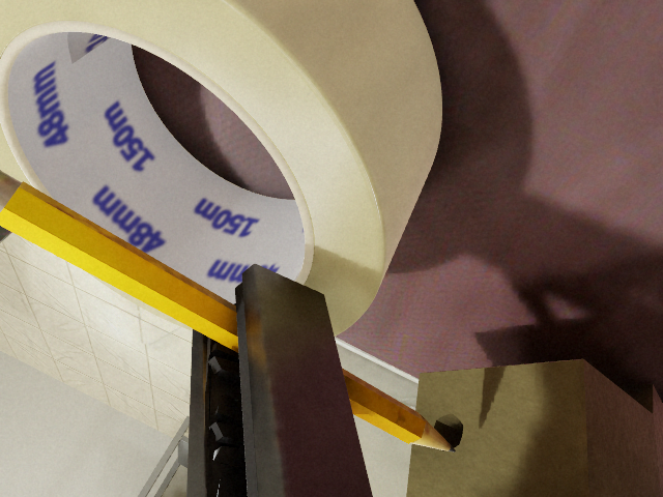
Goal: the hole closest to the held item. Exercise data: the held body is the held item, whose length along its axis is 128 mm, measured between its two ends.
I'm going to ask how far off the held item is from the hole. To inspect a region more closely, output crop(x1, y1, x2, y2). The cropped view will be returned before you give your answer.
crop(320, 297, 520, 497)
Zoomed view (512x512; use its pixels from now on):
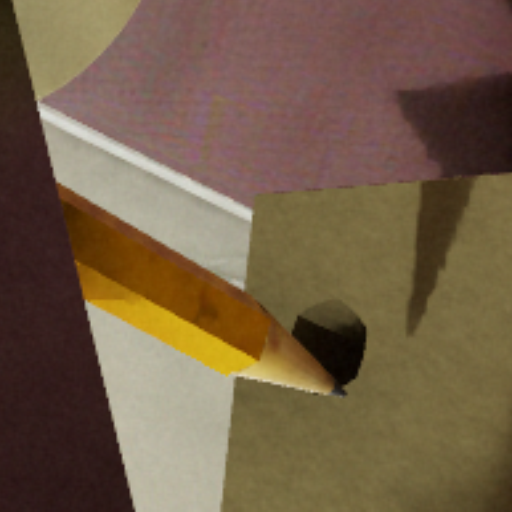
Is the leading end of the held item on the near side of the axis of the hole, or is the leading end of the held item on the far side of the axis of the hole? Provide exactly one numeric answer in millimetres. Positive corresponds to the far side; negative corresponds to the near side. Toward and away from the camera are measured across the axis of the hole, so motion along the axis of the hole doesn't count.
-9.9
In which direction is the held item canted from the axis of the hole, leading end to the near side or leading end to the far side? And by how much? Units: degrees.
Near side, 4.9°
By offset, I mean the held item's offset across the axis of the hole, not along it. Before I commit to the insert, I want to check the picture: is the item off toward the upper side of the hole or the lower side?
It's off toward the lower side in the picture.
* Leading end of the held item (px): (344, 394)
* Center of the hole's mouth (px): (326, 345)
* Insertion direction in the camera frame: [0.69, 0.46, 0.56]
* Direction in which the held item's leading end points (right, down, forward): [0.71, 0.52, 0.48]
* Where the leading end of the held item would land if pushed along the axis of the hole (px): (386, 412)
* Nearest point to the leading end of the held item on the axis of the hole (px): (285, 326)
